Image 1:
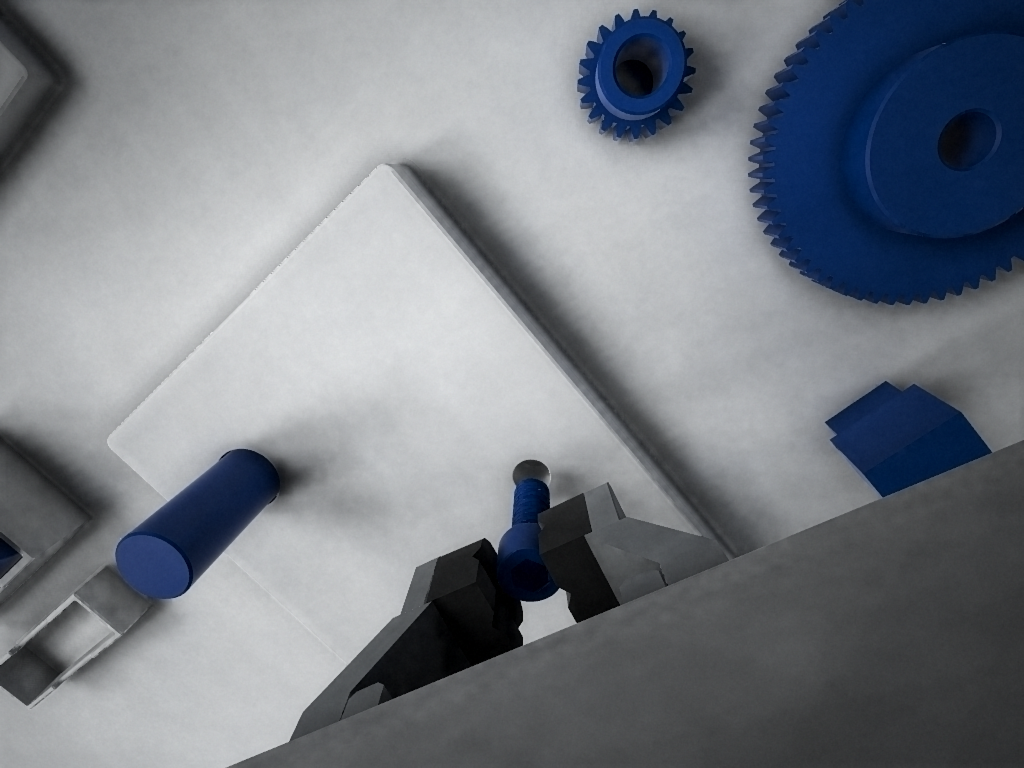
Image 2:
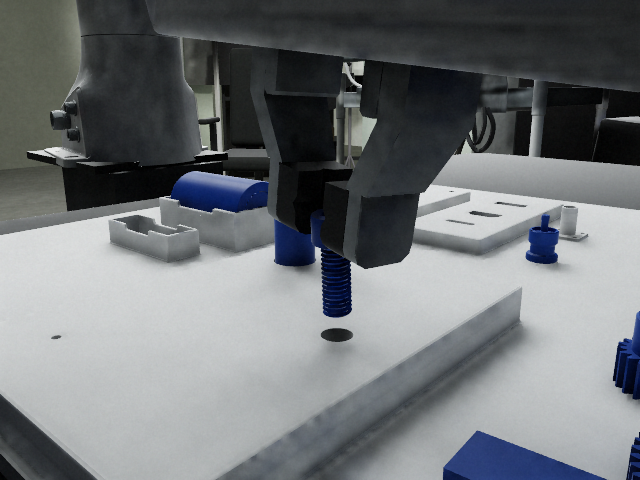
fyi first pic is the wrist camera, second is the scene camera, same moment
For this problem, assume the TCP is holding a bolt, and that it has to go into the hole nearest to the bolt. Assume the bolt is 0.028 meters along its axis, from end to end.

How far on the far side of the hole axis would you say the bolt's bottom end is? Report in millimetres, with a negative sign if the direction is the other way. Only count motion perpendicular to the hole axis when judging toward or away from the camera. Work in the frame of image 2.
-1
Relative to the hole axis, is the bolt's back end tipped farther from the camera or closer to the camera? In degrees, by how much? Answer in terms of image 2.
3.2° closer
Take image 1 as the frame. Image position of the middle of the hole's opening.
(531, 476)
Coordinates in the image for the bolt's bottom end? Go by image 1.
(532, 492)
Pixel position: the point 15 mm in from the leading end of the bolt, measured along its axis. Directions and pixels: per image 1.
(531, 532)
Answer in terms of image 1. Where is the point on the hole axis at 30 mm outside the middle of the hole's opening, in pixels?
(521, 553)
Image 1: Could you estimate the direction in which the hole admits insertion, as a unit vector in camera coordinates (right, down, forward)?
[0.10, -0.34, 0.94]
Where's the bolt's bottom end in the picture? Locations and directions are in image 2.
(337, 311)
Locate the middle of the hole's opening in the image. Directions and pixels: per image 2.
(337, 334)
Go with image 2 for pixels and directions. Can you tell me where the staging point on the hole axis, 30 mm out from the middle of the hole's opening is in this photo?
(337, 230)
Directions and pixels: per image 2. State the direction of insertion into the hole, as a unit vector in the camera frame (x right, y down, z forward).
[0.00, 0.97, 0.26]
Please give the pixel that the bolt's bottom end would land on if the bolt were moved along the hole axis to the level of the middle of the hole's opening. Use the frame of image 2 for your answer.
(337, 335)
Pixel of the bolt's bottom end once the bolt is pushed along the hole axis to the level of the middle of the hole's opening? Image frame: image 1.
(533, 477)
